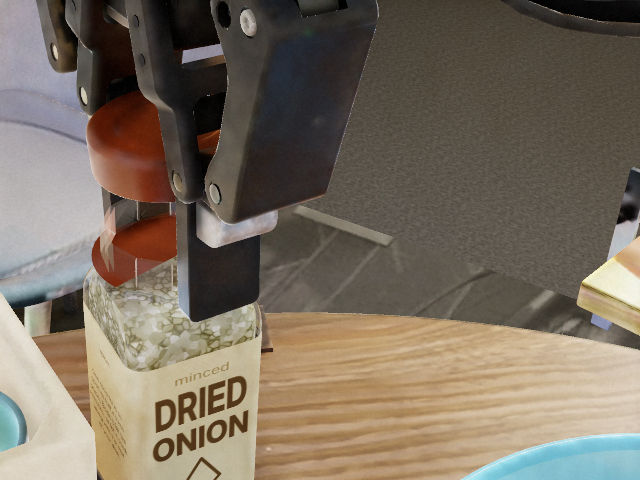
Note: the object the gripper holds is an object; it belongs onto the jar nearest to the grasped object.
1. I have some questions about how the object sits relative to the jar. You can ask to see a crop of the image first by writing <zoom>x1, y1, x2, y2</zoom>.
<zoom>20, 70, 310, 360</zoom>
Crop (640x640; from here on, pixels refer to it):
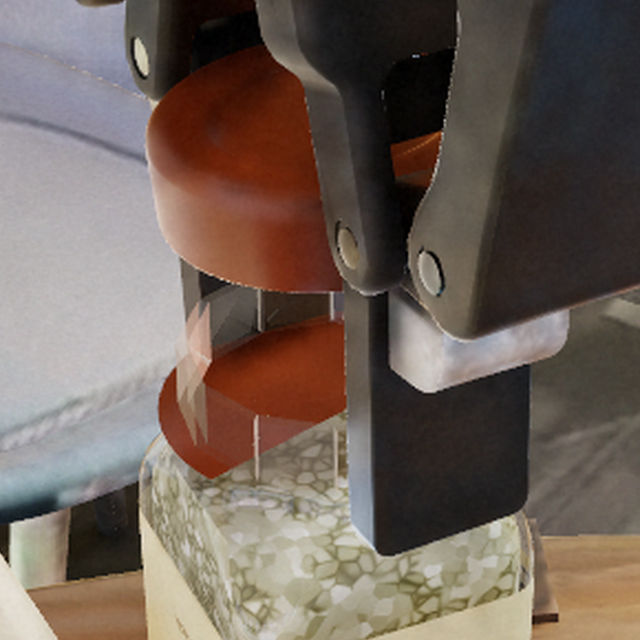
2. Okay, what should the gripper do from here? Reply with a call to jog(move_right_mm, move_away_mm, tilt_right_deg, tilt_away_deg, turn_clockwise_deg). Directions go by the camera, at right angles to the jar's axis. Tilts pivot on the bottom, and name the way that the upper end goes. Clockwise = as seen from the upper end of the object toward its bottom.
jog(-1.4, -1.7, 6, -1, 0)
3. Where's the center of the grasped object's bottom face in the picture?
[343, 197]
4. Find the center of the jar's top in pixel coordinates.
[332, 340]
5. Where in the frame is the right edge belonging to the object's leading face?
[527, 181]
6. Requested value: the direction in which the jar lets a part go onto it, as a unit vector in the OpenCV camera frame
[-0.07, 0.82, 0.56]
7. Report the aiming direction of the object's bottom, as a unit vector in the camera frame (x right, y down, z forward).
[0.04, 0.83, 0.56]
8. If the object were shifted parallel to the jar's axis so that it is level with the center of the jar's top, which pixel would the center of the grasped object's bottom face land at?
[343, 333]
